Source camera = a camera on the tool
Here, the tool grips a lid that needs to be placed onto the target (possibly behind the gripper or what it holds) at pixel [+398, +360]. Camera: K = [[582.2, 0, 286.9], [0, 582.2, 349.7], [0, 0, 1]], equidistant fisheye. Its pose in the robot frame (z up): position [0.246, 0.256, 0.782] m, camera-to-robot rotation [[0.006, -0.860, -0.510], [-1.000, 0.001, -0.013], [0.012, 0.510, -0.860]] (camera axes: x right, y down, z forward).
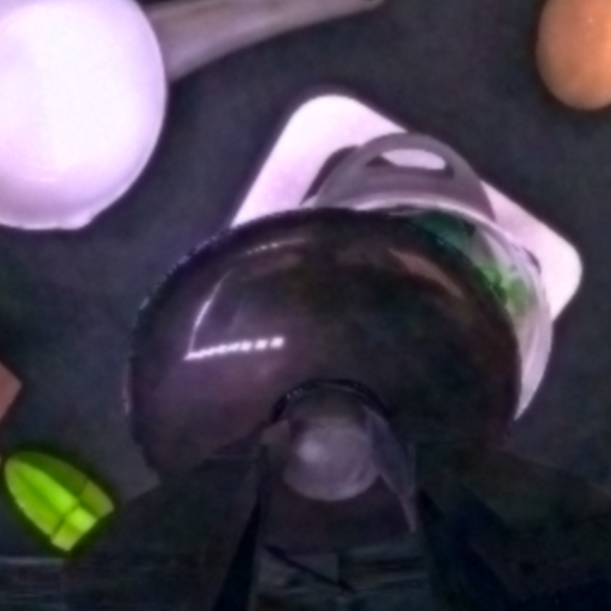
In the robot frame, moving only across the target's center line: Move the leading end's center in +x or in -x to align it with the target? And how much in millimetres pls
-x, 7.6 mm

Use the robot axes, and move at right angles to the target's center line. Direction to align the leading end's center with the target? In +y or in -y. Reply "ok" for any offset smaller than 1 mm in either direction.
-y

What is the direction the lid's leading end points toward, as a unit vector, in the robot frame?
[-0.03, -0.02, -1.00]

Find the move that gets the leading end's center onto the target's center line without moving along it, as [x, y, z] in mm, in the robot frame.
[-7.6, -28.8, 0.0]

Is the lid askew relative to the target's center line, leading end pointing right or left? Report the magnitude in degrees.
right, 1°

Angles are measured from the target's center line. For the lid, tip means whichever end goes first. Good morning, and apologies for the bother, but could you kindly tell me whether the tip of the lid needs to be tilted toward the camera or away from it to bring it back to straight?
Toward

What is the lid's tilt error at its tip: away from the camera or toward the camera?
The tip is off by 2° away from the camera.

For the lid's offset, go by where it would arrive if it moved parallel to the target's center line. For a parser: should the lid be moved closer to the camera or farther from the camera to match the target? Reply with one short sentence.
It should be moved farther from the camera.

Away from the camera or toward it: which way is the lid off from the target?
toward

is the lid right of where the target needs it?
no

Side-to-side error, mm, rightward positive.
-25.8 mm

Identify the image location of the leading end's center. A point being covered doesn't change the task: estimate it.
[323, 404]

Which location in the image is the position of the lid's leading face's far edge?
[359, 535]

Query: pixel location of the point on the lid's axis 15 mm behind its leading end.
[326, 436]

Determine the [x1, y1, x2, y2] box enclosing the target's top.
[232, 200, 552, 481]

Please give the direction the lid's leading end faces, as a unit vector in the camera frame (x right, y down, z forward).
[0.01, -0.48, 0.88]

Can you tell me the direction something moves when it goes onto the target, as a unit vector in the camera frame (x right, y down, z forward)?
[-0.01, -0.51, 0.86]

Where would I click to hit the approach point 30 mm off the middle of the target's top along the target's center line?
[415, 412]

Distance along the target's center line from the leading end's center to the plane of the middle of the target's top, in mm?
35.7 mm

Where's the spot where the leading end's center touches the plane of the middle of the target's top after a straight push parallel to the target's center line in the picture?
[316, 341]

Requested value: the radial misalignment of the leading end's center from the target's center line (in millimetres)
29.8 mm
